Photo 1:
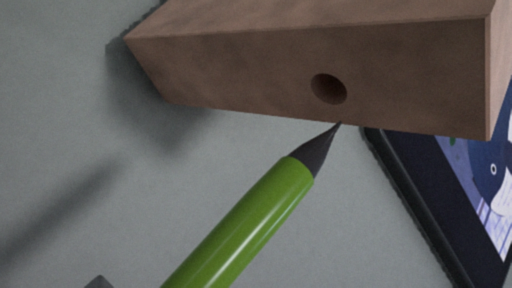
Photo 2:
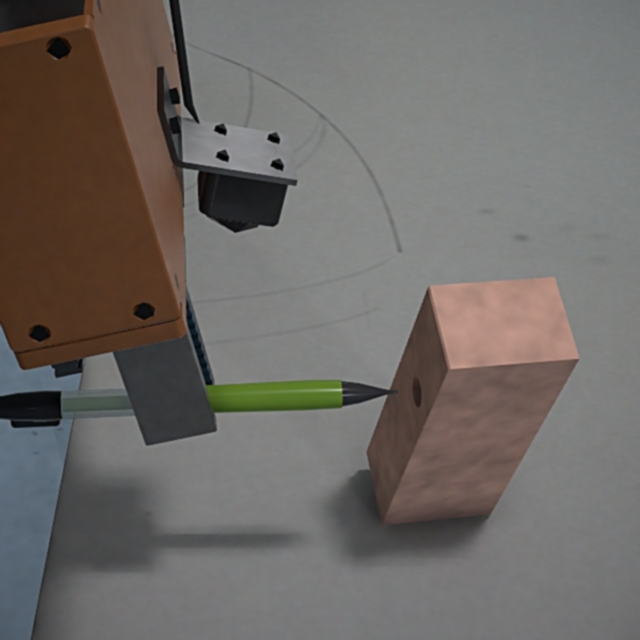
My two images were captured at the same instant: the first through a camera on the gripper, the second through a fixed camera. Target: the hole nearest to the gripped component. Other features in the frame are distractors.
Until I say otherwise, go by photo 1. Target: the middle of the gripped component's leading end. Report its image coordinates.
(340,122)
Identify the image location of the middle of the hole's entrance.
(328,89)
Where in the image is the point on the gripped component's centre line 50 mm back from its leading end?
(198,282)
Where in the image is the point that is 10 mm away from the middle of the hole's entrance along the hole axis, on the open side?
(311,114)
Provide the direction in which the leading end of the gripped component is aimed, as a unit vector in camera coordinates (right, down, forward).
[0.63, -0.62, 0.48]
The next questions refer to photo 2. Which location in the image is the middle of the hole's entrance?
(417,392)
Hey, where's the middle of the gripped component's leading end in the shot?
(398,391)
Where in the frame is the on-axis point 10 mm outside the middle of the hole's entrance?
(388,394)
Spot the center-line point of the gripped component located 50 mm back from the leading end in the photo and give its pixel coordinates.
(247,397)
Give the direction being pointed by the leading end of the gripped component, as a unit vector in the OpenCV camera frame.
[1.00, -0.04, 0.09]
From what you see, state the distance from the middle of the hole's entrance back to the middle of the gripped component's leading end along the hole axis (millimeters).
9 mm
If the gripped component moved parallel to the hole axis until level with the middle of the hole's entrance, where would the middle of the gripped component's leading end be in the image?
(422,389)
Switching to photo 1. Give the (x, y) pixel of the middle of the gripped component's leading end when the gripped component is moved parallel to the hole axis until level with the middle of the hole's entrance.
(354,99)
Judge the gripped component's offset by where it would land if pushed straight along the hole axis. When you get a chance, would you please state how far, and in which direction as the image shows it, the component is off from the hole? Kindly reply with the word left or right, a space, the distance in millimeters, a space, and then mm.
right 7 mm
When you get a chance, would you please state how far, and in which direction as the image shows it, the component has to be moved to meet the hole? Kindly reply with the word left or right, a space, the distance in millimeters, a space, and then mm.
left 7 mm
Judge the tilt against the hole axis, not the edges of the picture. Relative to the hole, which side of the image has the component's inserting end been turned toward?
Right
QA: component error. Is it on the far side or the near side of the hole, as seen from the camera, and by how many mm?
Near side, 2 mm
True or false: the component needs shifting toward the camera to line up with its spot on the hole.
False
